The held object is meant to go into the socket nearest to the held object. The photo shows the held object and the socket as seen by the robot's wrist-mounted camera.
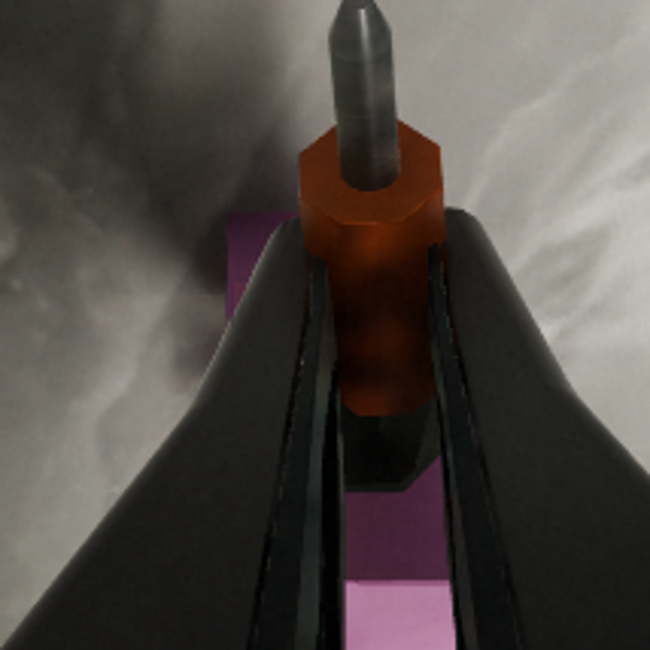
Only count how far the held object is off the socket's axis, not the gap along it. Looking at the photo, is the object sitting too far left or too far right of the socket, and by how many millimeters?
Too far right, 0.6 mm
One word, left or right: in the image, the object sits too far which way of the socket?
right
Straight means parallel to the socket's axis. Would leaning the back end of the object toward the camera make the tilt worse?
No
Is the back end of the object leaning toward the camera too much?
No
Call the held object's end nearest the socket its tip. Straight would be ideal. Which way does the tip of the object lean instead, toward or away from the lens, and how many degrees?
Toward the lens, 13°
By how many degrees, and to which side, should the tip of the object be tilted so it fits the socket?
9° to the left
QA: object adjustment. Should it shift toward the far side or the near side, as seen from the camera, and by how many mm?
Far side, 2.4 mm
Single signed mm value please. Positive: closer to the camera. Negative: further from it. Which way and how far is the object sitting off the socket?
2.4
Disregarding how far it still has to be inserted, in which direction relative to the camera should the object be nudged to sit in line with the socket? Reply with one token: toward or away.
away
